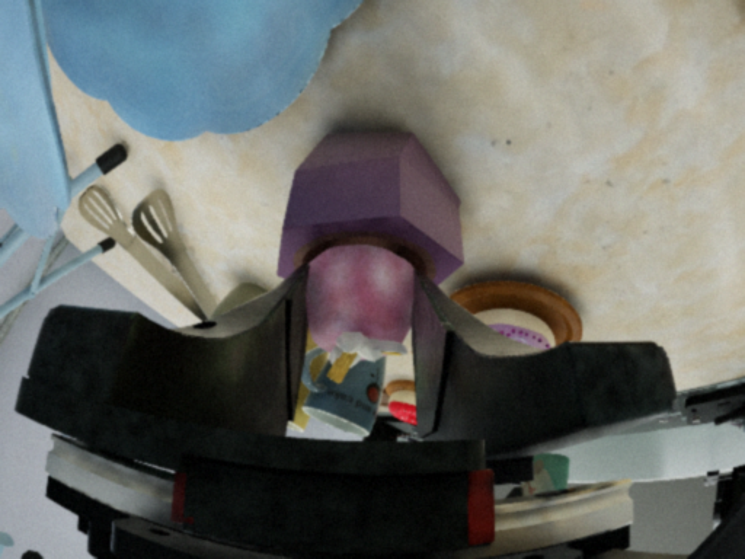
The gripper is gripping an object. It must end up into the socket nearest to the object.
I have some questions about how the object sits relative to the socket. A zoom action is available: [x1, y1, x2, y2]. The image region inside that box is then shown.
[250, 210, 510, 470]
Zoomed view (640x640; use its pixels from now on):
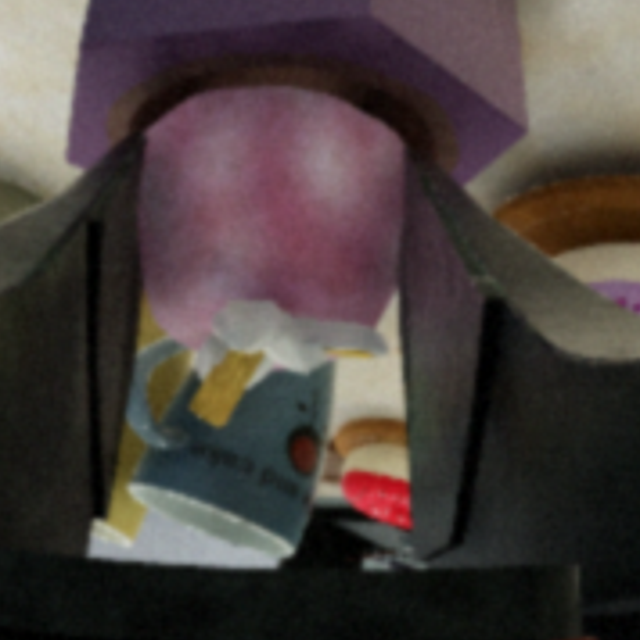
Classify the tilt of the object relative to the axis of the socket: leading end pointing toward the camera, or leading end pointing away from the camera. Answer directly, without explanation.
away
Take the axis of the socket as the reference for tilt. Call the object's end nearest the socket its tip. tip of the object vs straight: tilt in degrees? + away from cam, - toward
+12°
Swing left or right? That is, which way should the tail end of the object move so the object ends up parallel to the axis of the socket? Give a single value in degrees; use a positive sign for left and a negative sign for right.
0
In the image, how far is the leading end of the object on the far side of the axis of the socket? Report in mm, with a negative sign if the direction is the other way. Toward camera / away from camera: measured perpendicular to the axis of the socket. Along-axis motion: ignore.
0
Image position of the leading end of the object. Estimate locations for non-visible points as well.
[274, 176]
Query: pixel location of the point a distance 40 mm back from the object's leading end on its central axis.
[260, 370]
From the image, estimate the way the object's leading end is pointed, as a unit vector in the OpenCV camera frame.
[0.04, -0.80, 0.60]
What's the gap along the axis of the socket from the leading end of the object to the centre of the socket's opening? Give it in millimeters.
6 mm
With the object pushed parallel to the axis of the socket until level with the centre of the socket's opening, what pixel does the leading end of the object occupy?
[276, 148]
